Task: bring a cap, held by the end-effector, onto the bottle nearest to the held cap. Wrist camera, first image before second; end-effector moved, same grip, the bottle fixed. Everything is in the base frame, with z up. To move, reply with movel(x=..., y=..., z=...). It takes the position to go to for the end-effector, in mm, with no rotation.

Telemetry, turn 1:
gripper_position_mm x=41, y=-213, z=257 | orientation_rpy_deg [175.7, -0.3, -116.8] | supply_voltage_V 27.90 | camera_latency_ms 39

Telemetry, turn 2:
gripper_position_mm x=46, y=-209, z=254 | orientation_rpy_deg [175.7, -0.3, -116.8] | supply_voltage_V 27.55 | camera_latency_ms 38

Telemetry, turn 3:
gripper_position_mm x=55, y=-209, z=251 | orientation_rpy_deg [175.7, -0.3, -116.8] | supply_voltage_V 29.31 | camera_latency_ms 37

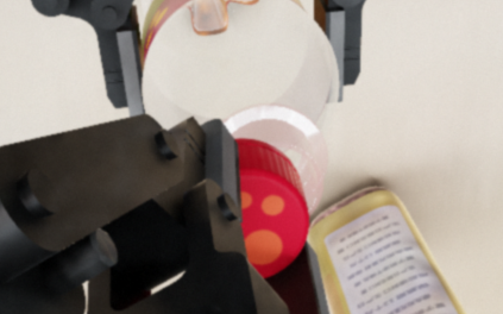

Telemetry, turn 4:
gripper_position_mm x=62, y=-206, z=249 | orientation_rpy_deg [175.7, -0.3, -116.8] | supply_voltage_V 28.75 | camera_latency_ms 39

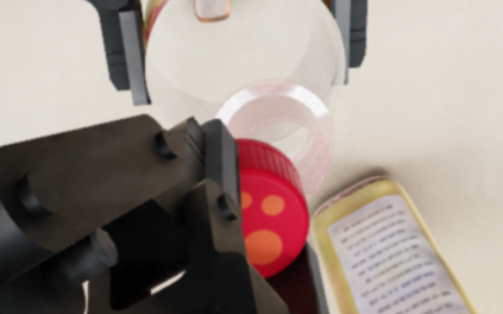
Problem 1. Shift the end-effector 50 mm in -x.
movel(x=12, y=-206, z=249)
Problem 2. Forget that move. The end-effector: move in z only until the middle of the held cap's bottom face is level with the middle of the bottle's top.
movel(x=62, y=-206, z=243)
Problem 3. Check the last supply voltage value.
28.75 V
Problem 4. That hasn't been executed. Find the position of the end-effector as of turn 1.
x=41, y=-213, z=257
